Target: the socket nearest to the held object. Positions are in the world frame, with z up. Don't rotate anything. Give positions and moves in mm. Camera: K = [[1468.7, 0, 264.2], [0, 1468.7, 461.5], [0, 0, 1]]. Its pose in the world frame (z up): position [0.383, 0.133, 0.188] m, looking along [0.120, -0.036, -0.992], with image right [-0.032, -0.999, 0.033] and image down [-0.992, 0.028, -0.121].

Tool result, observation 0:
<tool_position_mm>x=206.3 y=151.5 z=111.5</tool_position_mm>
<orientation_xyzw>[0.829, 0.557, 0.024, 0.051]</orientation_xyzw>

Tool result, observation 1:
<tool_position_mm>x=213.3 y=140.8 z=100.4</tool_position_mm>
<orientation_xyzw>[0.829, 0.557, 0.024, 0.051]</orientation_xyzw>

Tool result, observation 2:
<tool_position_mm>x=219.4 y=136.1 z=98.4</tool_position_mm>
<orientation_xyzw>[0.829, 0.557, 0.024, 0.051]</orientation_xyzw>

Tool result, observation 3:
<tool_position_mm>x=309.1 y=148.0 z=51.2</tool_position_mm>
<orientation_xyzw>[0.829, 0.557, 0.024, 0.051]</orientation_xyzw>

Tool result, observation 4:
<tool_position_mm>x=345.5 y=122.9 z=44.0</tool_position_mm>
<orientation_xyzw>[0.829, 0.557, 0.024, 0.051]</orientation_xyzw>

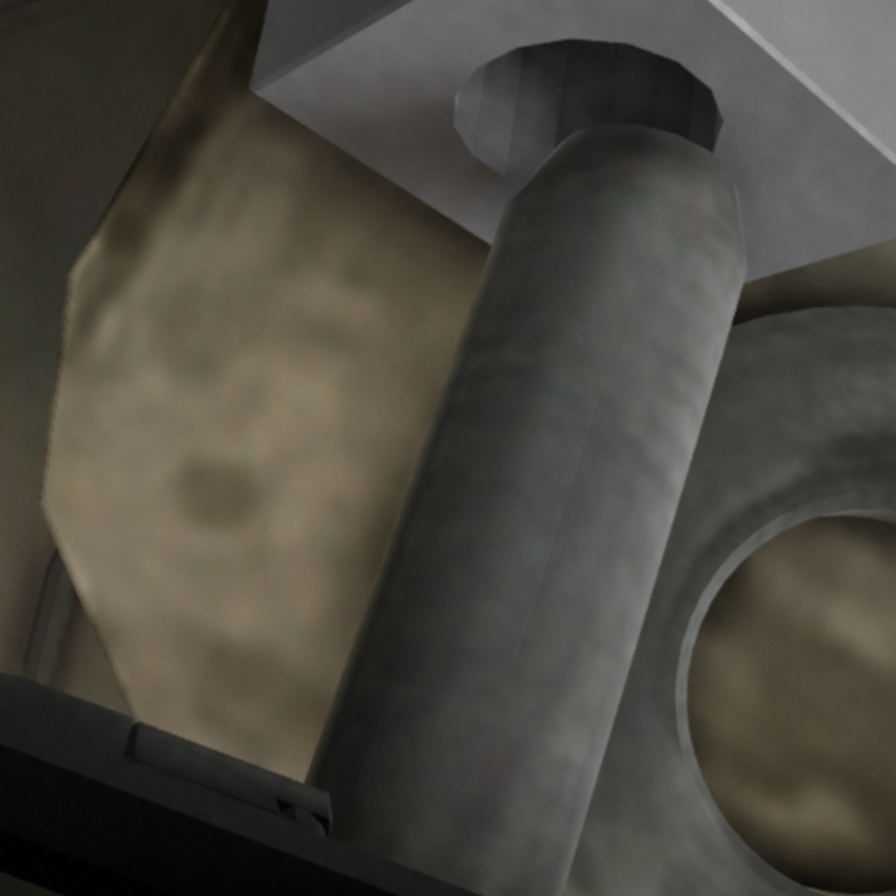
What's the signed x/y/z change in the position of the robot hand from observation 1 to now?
x=132.2 y=-17.9 z=-56.4
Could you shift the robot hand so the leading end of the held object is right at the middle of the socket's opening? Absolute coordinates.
x=351.4 y=128.3 z=42.8
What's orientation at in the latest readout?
[0.829, 0.557, 0.024, 0.051]
